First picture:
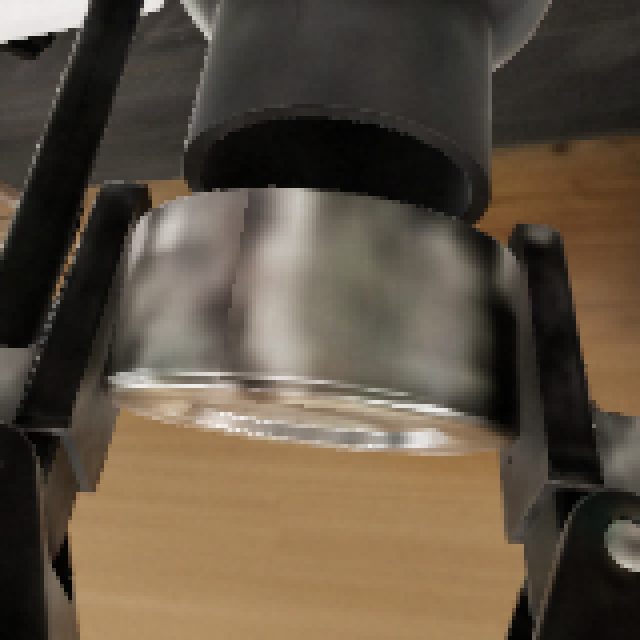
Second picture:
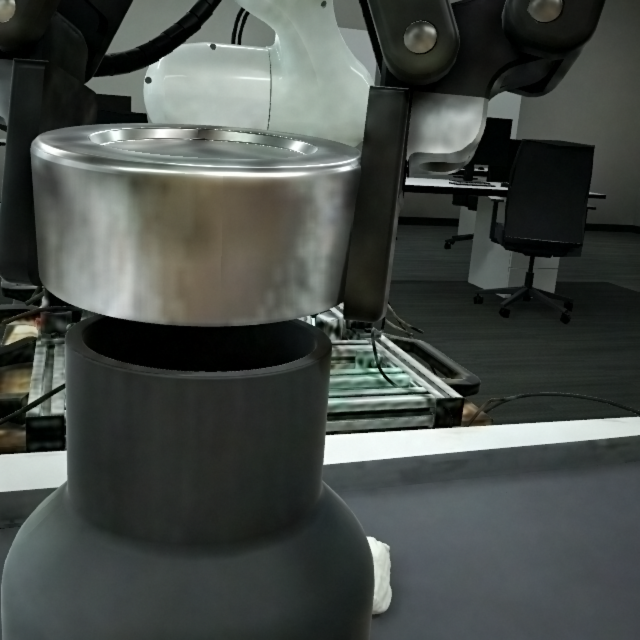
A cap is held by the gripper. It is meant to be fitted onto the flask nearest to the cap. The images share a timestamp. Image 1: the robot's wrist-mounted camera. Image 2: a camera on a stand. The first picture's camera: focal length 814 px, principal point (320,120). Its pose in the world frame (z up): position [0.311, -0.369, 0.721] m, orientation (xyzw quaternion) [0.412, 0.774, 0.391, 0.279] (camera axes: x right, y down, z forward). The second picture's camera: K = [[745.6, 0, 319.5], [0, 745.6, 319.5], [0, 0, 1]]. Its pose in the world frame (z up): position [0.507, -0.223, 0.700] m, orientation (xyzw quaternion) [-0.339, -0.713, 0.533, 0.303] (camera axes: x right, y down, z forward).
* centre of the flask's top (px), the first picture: (333,192)
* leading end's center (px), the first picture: (325,259)
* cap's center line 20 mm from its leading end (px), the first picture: (310,400)
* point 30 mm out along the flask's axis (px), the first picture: (311,387)
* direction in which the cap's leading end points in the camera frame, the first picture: [0.10, -0.89, 0.45]
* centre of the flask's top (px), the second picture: (202,334)
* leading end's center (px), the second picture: (204,273)
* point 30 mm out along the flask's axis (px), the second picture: (207,169)
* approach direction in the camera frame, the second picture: [-0.07, 0.97, 0.25]
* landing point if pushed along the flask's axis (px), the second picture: (202,333)
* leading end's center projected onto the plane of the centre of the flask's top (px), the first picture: (333,191)
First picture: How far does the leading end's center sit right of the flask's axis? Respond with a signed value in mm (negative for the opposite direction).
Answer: -0.1
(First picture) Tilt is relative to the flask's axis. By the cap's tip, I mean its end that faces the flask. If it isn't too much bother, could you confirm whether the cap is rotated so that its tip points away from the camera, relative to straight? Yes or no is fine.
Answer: No
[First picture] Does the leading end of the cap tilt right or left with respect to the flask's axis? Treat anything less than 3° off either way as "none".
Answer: none
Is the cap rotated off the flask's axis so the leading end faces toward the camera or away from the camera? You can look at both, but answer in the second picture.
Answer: away
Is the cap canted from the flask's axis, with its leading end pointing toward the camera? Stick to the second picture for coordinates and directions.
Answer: no
